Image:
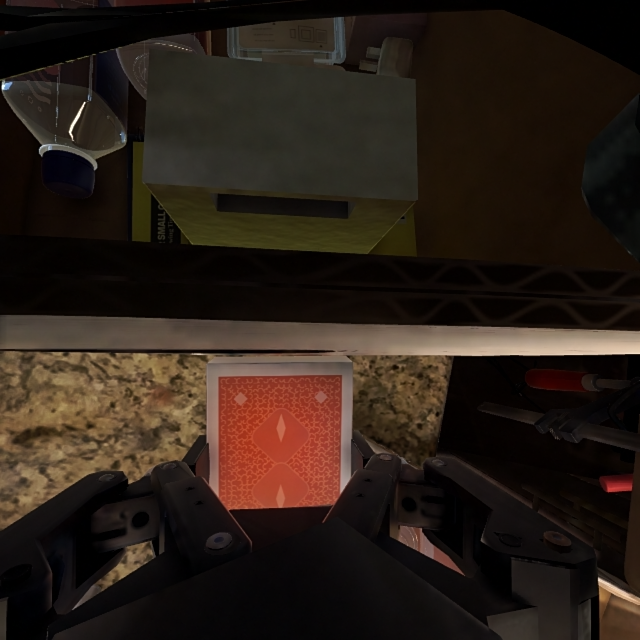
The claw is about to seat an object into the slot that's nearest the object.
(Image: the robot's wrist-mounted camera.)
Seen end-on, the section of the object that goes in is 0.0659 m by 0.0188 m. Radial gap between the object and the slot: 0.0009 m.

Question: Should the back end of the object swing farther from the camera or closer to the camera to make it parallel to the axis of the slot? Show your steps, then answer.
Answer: Leading end at (281, 359)
50 mm back along its center line: (281, 461)
If it were straight, that would be at (279, 468)
The difference has a component of 5.3 px farther from the camera
At about 0.72 px/mm, that's 5.3 / 0.72 = 7.4 mm
Its back end leans asin(7.4 / 50) = 9° that way, so its leading end points closer to the camera
=> Closer
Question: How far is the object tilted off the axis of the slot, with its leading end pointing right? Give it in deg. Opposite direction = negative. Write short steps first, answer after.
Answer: Leading end at (281, 359)
50 mm back along its center line: (281, 461)
If it were straight, that would be at (279, 468)
The difference has a component of 1.6 px right
At about 2.14 px/mm, that's 1.6 / 2.14 = 0.7 mm
Its back end leans asin(0.7 / 50) = 1° that way, so its leading end points left
=> -1
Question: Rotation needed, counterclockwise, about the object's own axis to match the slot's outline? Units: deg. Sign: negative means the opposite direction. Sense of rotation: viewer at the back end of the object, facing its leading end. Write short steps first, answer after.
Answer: Across its leading end, its midline runs from (210, 359) to (349, 358)
Matched to the slot, that would run from (209, 360) to (349, 358)
So it's rolled about 1° counterclockwise
=> -1
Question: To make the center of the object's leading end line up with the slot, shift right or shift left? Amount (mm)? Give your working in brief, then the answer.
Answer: Leading end at (281, 359), slot at (284, 206)
Gap along the axis ≈ 74.1 mm
Pushed straight in, it lands at (284, 208)
Its miss has a component of 0.3 px left
Scale that way ≈ 2.05 px/mm
Offset = 0.3 / 2.05 = 0.1 mm
=> Right, 0.1 mm
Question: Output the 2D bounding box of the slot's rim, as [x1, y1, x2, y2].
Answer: [208, 192, 357, 218]
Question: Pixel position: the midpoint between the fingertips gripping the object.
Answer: (281, 447)
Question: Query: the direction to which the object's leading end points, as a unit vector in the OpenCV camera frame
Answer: [0.01, -1.00, -0.06]
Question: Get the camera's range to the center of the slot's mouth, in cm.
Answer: 17.3 cm
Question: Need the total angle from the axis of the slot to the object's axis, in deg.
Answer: 8°
